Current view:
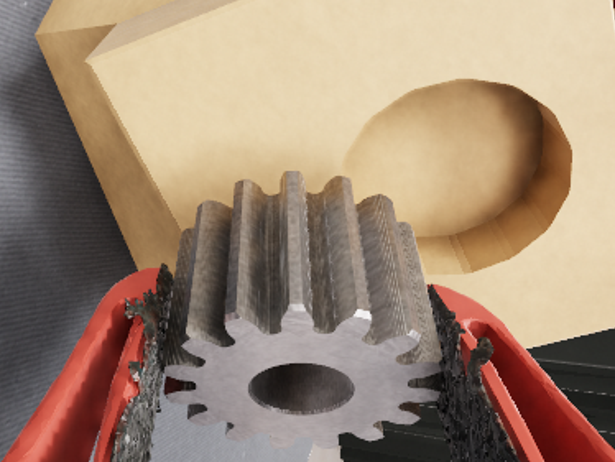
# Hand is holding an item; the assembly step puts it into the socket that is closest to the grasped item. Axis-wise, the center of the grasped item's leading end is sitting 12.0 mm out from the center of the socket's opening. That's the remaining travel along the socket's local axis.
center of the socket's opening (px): [453, 185]
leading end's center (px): [296, 252]
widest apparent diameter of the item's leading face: 232 px
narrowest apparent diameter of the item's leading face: 149 px
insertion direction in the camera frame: [0.04, -0.43, 0.90]
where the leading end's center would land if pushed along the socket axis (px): [294, 214]
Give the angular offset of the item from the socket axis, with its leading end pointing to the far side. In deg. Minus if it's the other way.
-13
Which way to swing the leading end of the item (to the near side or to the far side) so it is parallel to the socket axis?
far side
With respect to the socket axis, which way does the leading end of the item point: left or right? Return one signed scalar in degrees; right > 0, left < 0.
3
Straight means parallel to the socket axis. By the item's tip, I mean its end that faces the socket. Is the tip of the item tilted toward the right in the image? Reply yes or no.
yes
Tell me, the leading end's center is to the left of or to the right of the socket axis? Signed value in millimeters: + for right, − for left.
-31.1
